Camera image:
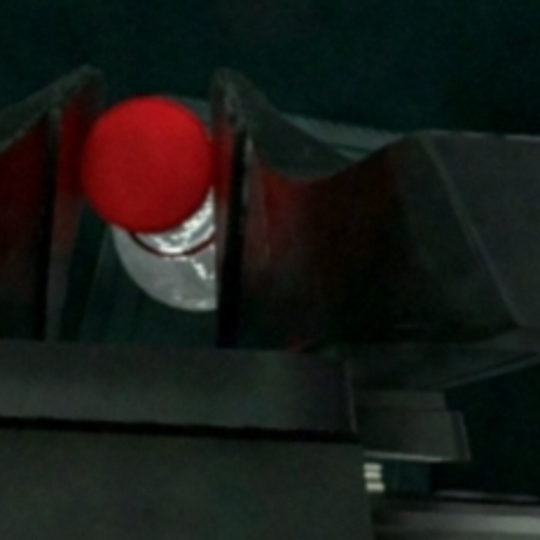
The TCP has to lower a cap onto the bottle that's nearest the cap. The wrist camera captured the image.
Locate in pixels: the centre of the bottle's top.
(166, 191)

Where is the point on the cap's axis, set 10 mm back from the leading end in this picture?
(147, 164)

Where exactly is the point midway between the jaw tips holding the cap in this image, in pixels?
(157, 55)

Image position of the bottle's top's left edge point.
(118, 191)

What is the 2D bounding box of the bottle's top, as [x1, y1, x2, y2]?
[119, 143, 215, 242]

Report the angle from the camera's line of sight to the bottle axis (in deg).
12

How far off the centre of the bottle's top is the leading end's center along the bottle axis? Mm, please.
Can't tell exactly when looking along the axis: about 0 to 8 mm. A side view would help.

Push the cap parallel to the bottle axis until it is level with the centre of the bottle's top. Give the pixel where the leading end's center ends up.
(153, 171)

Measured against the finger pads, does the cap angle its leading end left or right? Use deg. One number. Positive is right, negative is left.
1

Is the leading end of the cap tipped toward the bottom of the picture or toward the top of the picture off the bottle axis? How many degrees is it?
4 deg up

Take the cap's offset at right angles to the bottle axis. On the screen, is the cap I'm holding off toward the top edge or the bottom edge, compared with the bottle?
top

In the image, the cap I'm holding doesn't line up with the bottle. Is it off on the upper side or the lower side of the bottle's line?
upper
